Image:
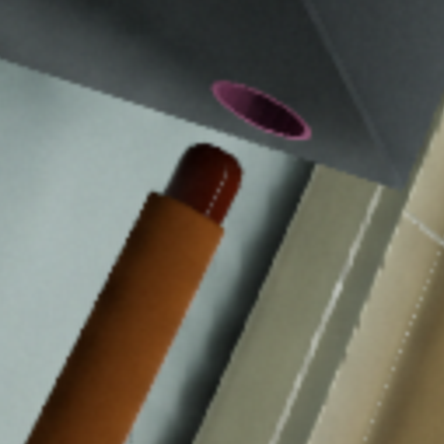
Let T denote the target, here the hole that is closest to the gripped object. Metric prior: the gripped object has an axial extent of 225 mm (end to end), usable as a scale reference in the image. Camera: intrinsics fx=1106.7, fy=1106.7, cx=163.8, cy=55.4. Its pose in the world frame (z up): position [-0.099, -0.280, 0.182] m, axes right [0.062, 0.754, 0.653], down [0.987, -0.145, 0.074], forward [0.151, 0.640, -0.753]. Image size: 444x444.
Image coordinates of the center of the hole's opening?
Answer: [261, 111]
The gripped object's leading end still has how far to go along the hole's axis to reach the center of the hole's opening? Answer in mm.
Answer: 6.7 mm
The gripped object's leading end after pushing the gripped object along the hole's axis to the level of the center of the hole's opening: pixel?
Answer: [245, 96]
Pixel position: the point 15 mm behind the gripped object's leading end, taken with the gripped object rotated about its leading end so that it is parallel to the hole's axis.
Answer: [161, 279]
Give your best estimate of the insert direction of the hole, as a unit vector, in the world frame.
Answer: [-0.78, 0.62, 0.00]
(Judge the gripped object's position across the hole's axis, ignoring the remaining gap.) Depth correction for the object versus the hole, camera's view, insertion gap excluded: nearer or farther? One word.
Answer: farther
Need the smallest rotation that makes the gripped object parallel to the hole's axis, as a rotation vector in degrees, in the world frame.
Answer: [-1, -1, 1]
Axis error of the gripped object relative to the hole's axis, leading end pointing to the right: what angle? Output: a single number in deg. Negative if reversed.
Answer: 1.6
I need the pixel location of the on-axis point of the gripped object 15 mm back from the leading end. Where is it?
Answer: [157, 277]
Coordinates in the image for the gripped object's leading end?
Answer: [220, 150]
